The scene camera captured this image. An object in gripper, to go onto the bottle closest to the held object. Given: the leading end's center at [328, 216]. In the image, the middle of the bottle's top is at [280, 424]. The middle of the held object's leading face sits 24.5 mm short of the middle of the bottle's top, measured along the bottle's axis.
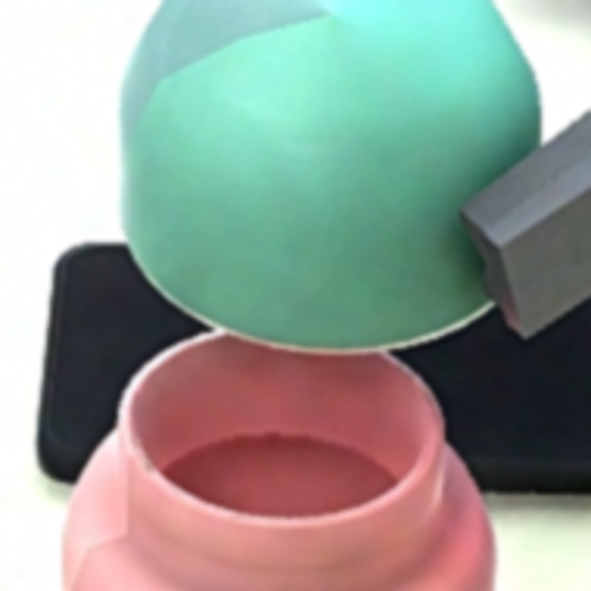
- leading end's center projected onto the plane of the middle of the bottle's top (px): [325, 334]
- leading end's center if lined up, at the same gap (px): [282, 304]
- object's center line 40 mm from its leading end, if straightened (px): [333, 9]
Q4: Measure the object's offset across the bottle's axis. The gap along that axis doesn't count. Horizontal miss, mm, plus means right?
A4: 7 mm
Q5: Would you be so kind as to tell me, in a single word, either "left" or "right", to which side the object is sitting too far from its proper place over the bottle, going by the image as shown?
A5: right
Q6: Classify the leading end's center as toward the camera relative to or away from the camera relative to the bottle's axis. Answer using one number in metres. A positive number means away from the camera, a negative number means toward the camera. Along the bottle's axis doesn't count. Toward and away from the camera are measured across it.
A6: +0.026
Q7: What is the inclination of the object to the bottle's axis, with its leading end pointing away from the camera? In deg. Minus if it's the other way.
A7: +4
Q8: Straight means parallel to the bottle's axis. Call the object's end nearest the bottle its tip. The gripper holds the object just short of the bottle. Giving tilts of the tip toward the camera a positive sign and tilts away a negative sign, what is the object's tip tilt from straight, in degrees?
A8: -4°
